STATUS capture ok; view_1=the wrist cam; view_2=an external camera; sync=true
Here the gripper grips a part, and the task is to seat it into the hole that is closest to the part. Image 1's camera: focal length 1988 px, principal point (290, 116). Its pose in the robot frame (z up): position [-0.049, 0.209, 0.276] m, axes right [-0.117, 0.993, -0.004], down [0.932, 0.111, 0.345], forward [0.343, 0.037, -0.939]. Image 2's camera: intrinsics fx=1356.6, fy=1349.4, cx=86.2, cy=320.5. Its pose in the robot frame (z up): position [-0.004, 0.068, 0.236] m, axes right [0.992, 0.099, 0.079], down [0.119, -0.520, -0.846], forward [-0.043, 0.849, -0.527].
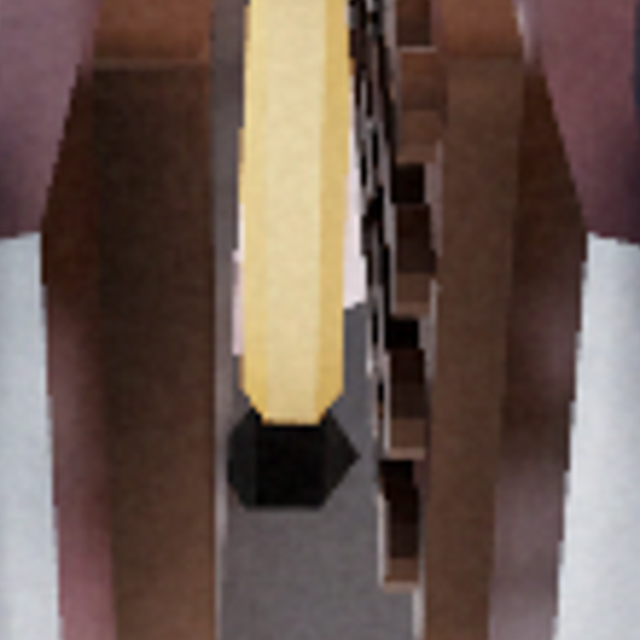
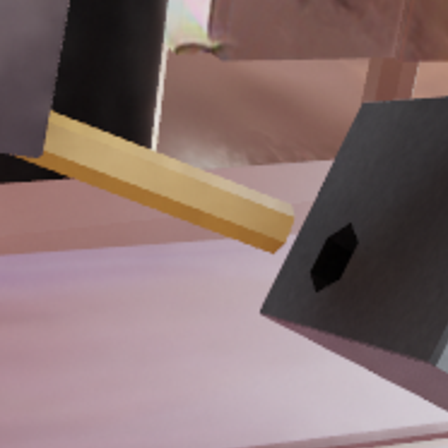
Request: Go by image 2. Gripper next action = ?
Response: Tilt the part's rear end 7° toward the top of the picture and 3° to the near side, pivoting on its leading end. Then slide it straight in.
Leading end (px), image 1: (291, 389)
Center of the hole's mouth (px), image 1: (286, 455)
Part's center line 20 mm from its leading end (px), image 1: (294, 154)
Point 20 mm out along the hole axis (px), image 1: (283, 269)
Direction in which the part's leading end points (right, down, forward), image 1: [-0.01, 0.78, 0.63]
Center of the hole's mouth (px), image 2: (333, 257)
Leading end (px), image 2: (282, 229)
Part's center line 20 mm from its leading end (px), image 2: (131, 171)
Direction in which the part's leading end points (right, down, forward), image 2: [0.92, 0.33, 0.21]
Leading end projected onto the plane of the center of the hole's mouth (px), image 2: (332, 256)
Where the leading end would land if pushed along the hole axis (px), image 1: (292, 454)

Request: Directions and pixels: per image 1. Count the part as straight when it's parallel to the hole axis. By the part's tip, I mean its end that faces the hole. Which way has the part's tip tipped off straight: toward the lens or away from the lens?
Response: Toward the lens, by 8°.

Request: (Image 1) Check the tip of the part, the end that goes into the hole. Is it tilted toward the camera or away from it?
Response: Toward the camera
